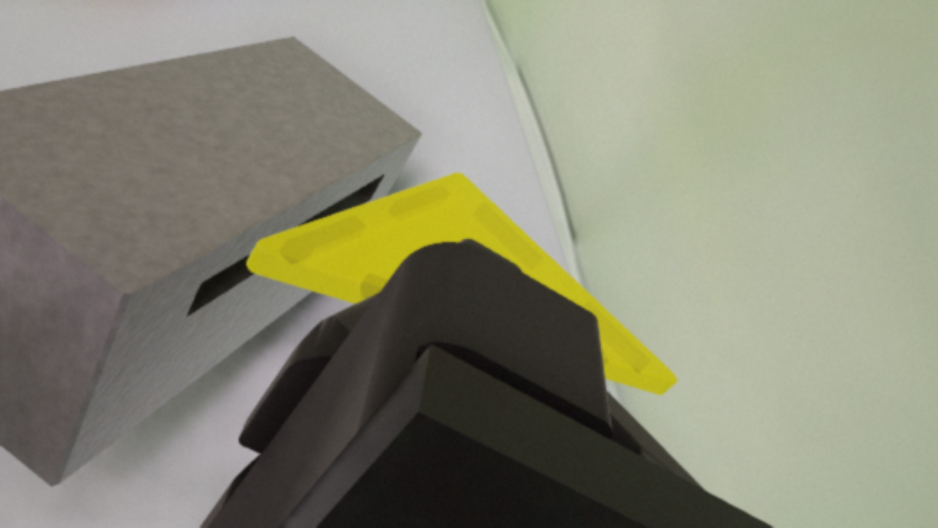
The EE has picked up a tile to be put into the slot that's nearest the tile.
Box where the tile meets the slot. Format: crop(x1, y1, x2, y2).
crop(90, 0, 530, 440)
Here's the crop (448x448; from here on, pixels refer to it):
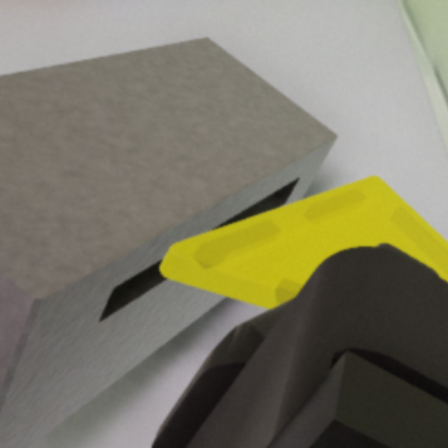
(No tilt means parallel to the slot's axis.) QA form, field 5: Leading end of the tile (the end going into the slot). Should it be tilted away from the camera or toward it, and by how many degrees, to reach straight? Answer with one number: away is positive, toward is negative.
-6°
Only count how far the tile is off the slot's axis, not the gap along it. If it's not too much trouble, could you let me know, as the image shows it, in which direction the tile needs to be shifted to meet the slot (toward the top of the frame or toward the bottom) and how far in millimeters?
Toward the bottom of the frame, 13.3 mm
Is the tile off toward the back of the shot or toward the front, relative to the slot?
Toward the front
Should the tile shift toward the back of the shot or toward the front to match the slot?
Toward the back
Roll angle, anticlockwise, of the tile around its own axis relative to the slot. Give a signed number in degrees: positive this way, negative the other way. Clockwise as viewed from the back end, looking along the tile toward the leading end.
-1
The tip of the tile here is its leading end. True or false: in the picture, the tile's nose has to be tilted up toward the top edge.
False
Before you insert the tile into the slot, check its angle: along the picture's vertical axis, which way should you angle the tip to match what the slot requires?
Down
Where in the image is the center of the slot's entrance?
(217, 236)
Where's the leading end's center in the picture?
(286, 211)
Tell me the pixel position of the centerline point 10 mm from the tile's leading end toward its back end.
(321, 245)
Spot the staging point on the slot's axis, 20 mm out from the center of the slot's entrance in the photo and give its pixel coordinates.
(286, 290)
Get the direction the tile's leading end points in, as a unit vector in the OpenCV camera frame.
[-0.71, -0.69, 0.16]
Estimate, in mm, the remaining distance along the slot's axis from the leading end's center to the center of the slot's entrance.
13.1 mm
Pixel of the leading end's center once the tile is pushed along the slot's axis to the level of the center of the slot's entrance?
(236, 172)
